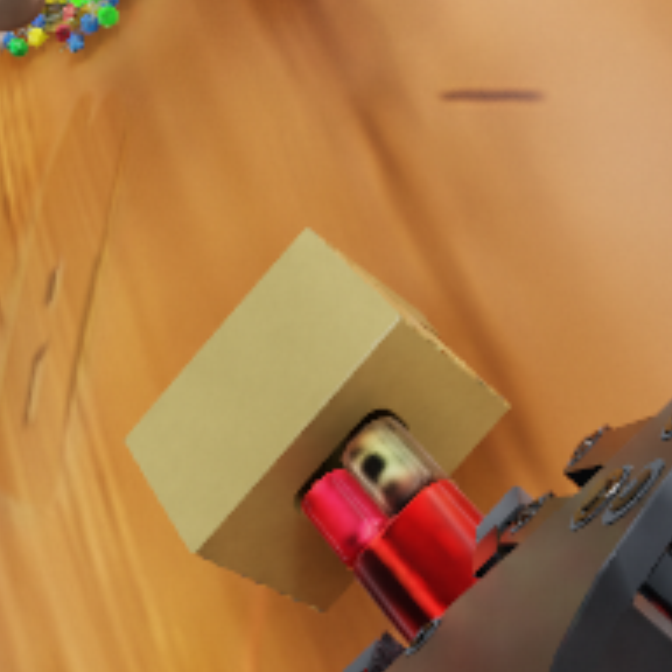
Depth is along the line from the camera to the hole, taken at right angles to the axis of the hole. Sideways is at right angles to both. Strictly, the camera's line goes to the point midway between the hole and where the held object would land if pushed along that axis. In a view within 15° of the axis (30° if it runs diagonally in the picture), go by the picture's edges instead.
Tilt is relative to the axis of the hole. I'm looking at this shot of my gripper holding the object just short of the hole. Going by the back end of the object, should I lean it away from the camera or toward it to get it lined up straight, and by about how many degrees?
Toward the camera, 5°
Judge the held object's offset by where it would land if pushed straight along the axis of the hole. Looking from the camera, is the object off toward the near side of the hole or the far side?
Near side
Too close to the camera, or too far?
Too close.
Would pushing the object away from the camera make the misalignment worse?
No
